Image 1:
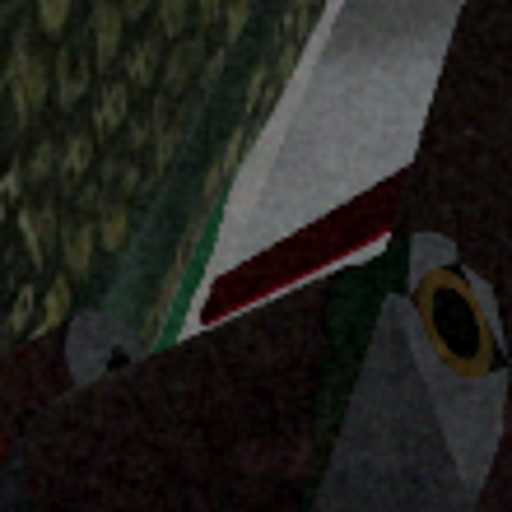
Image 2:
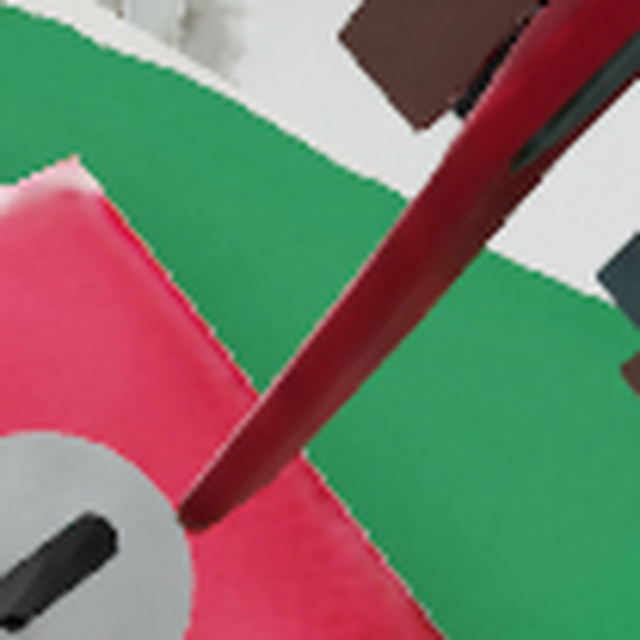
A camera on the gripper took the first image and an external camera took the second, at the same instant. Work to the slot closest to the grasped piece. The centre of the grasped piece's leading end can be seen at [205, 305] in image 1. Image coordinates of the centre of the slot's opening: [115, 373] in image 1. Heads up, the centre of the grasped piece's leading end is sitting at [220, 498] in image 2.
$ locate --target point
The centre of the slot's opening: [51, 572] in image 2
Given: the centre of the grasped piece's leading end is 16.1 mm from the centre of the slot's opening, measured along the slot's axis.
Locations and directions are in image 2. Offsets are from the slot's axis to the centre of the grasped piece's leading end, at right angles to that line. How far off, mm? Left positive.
-4.2 mm

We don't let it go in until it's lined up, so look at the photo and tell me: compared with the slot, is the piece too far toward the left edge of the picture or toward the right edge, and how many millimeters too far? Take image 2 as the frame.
Toward the right edge, 4.2 mm

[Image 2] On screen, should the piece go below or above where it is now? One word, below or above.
above

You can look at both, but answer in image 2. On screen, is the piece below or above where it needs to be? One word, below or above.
below

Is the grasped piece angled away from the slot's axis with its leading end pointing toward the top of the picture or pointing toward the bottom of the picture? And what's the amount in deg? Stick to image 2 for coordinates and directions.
0°
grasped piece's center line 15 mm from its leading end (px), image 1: [324, 239]
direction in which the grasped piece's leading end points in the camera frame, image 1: [-0.79, 0.50, 0.34]
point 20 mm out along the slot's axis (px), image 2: [150, 442]
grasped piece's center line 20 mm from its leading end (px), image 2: [350, 346]
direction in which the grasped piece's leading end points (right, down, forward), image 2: [-0.26, 0.23, 0.94]
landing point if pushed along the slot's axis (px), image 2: [134, 597]
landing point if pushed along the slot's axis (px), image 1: [88, 369]

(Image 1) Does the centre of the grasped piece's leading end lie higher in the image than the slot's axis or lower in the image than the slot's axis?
higher

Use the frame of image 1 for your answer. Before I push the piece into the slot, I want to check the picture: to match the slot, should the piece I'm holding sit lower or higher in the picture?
lower
